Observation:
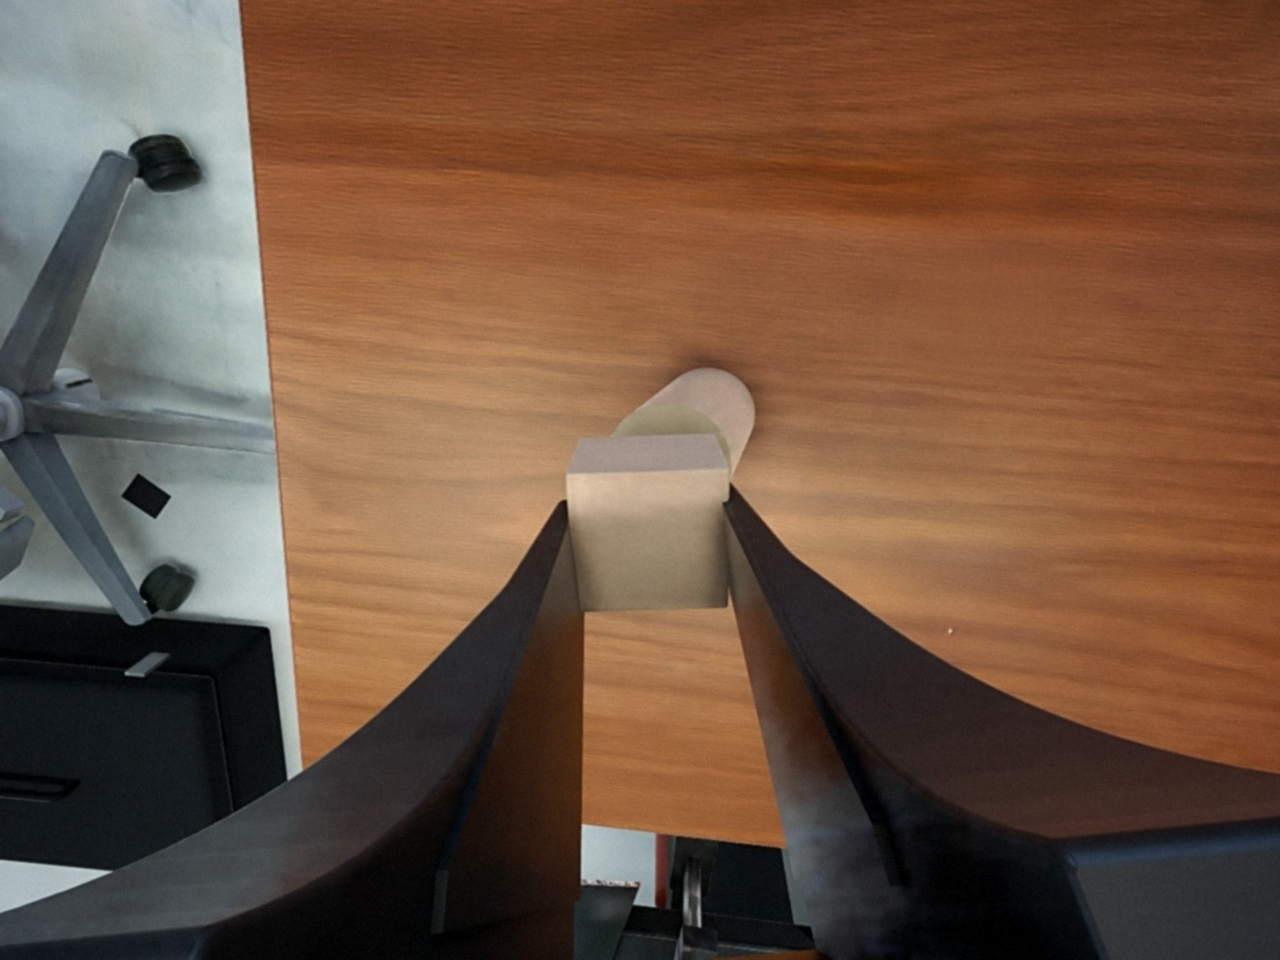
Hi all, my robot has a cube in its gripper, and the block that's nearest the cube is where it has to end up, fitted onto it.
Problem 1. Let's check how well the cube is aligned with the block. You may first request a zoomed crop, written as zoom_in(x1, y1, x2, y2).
zoom_in(520, 380, 810, 670)
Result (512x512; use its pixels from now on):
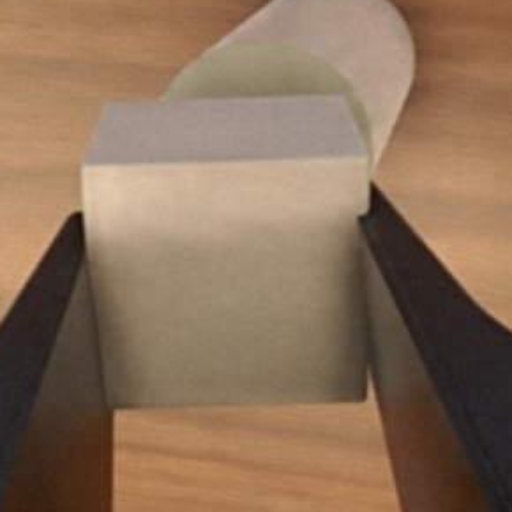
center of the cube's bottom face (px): [226, 205]
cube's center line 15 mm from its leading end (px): [228, 246]
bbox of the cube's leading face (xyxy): [102, 93, 344, 310]
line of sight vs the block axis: 16 deg
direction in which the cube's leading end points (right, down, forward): [0.00, -0.30, 0.95]
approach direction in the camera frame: [0.07, -0.30, 0.95]
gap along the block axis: 15 mm
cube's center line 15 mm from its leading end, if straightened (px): [219, 246]
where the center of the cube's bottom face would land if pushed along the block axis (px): [232, 169]
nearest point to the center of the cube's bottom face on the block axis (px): [257, 185]

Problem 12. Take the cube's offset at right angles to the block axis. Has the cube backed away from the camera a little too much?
Yes

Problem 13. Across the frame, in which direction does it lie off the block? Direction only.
left

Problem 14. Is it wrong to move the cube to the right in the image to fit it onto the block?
No

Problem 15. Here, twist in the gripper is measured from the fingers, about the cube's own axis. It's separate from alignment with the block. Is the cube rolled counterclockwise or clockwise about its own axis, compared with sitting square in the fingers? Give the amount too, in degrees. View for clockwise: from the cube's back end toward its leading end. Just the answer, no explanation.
5 deg clockwise

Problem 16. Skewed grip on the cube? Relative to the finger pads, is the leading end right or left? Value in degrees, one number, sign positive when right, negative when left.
0
